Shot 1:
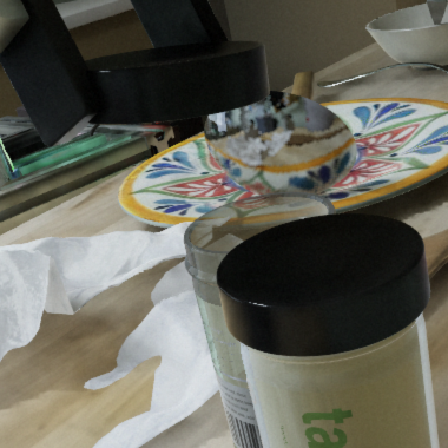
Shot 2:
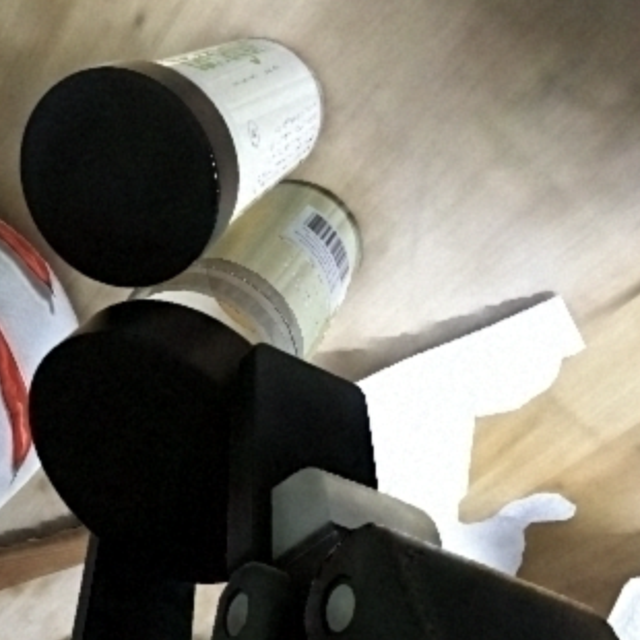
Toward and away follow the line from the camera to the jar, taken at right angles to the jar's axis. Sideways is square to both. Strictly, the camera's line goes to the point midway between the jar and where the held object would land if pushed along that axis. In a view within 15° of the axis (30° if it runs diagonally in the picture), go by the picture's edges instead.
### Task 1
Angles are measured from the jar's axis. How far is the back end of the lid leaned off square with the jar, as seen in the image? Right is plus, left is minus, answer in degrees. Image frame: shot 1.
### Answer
6°
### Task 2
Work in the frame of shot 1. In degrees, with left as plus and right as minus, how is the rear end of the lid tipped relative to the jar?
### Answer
-6°
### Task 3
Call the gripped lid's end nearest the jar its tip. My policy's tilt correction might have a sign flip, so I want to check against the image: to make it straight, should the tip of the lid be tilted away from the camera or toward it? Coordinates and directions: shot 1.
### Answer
The tip should be tilted away from the camera.
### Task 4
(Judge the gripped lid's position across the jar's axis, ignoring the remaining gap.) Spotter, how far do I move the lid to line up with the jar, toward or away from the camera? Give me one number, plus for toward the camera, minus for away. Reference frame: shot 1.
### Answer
-12 mm
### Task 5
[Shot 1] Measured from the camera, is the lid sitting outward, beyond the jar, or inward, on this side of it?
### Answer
Inward
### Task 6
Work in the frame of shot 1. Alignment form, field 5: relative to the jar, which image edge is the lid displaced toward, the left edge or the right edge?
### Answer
Left edge
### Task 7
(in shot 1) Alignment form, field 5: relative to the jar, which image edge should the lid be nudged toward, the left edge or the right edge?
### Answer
Right edge
